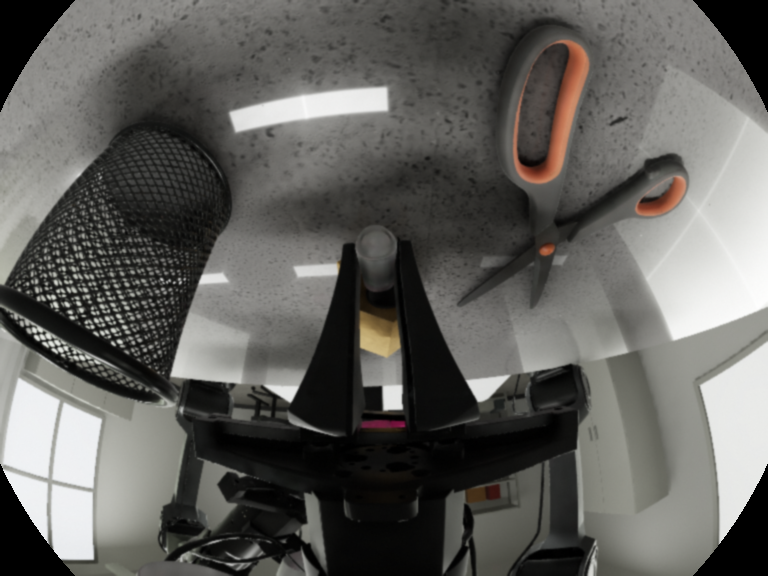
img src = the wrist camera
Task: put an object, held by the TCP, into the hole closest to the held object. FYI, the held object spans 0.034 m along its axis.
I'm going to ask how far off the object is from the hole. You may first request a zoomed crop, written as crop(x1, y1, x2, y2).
crop(310, 190, 460, 340)
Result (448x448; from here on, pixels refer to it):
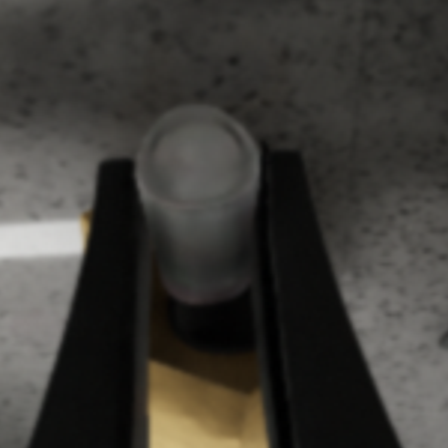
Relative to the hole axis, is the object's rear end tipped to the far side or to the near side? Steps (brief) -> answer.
If it were straight, the object would be seen about 37° from end-on
It's seen about 23° from end-on
Its rear end leans 37 - 23 = 14° to the near side, so its leading end points to the far side
Final answer: near side
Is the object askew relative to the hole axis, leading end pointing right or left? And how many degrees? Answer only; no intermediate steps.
3° right
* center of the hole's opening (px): (229, 303)
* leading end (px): (206, 262)
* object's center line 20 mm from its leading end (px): (201, 205)
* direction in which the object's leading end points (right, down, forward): [0.02, 0.36, 0.93]
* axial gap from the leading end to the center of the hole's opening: 7.9 mm
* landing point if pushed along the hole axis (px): (204, 291)
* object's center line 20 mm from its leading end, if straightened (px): (212, 176)
